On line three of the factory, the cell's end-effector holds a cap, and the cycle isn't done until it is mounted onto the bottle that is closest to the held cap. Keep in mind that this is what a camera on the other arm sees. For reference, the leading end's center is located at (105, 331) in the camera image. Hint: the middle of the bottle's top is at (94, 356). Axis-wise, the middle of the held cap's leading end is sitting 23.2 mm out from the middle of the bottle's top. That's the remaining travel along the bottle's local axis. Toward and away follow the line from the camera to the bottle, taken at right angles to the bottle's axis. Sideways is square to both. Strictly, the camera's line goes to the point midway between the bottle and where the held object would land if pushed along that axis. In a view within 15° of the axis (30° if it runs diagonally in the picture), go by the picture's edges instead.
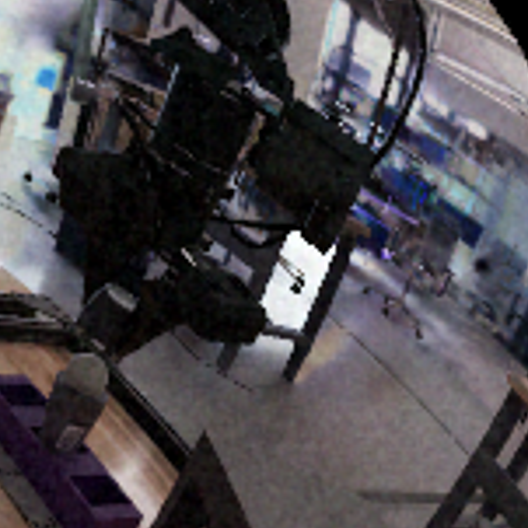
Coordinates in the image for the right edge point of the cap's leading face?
(130, 348)
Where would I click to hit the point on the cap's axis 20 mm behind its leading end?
(116, 309)
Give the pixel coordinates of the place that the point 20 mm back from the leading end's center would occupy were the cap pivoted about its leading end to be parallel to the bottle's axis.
(114, 307)
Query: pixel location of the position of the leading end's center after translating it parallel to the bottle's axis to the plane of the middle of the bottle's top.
(94, 358)
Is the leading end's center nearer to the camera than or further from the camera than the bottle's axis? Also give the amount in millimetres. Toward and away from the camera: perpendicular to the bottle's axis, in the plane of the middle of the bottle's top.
Hard to tell from this view: somewhere between 7.0 mm nearer and 23.0 mm further. A closer look or another angle would help.
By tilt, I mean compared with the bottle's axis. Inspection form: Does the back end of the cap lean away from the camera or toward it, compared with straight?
The back end leans 5° toward the camera.
